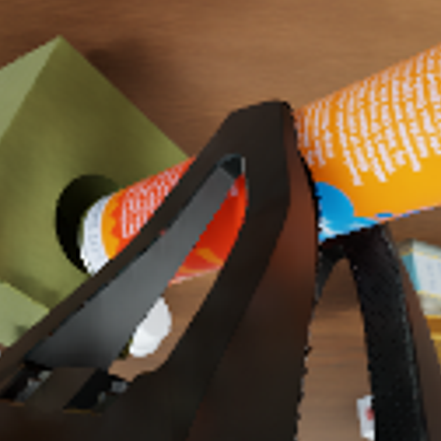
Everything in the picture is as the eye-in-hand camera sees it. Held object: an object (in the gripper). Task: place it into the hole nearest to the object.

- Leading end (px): (121, 246)
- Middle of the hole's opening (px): (99, 225)
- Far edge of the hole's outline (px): (137, 218)
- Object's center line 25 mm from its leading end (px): (184, 222)
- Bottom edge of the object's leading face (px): (135, 295)
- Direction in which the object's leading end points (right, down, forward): [-0.74, 0.25, 0.62]
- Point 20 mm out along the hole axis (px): (146, 215)
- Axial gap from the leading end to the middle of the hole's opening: 7.1 mm
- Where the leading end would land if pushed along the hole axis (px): (104, 248)
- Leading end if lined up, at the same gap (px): (115, 221)
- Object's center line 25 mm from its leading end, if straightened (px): (185, 235)

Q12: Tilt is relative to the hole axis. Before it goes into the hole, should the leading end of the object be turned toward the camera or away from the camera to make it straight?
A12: away

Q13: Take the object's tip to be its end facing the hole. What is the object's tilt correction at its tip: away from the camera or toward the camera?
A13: The tip needs 2° away from the camera.

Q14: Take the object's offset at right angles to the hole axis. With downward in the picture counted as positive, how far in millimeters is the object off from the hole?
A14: +6.9 mm

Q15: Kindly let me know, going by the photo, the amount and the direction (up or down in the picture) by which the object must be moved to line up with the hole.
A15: Up, 6.9 mm

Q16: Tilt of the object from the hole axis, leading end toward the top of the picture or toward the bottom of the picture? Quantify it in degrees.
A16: 7° down

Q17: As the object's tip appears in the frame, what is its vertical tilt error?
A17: Tip tilted down

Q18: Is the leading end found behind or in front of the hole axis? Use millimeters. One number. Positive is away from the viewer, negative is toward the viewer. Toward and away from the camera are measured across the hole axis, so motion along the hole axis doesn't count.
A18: 0.4
